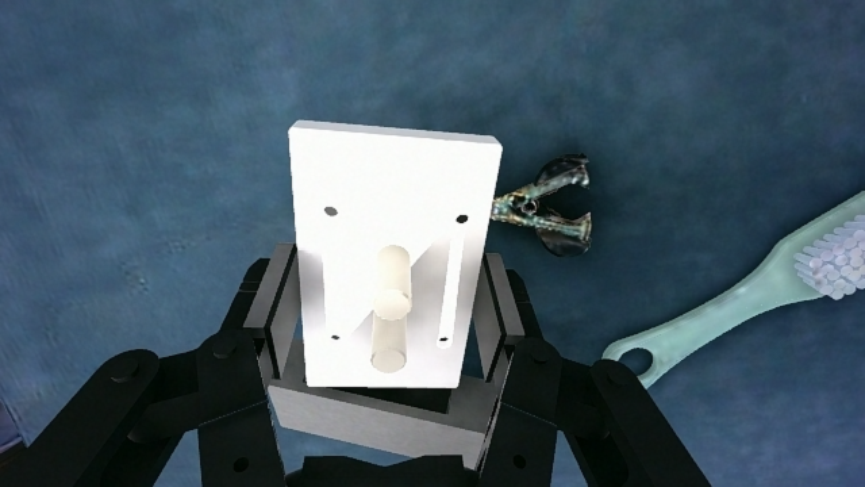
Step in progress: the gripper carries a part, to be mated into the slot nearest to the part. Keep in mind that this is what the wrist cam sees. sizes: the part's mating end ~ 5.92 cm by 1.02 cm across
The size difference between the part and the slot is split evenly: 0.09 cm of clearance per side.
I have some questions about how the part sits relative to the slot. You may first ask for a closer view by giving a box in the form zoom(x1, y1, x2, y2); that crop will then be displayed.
zoom(140, 20, 530, 410)
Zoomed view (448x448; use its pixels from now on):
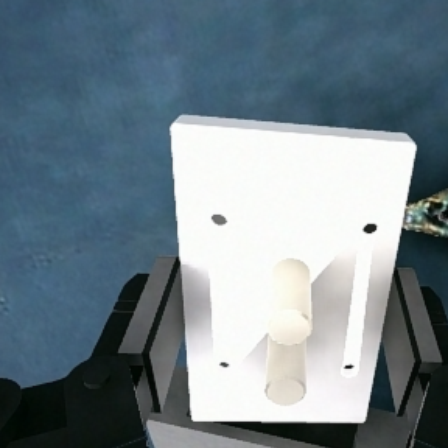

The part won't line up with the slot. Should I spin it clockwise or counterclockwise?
Spin it 13° clockwise.

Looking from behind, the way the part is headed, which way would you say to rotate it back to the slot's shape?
Clockwise.

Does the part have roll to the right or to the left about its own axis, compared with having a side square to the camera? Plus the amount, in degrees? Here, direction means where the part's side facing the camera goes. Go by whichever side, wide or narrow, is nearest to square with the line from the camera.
right, 1°

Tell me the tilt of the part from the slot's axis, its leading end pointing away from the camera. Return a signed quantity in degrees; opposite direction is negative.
-13

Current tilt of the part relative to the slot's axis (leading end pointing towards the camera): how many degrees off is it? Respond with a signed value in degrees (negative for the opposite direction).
13

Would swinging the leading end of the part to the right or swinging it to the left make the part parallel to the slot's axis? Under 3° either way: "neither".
neither

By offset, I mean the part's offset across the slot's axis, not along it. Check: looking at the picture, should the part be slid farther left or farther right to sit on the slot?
Farther left

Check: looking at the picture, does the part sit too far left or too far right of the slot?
Too far right

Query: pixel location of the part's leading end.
(280, 411)

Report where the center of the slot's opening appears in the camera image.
(273, 419)

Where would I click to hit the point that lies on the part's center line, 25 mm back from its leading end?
(283, 356)

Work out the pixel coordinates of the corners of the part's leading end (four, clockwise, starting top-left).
(196, 398), (361, 401), (365, 423), (191, 421)

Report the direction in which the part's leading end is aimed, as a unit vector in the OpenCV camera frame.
[-0.10, 0.87, 0.48]

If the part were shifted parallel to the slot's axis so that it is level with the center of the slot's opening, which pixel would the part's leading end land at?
(280, 419)

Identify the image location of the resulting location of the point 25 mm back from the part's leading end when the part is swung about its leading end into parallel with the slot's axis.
(282, 369)
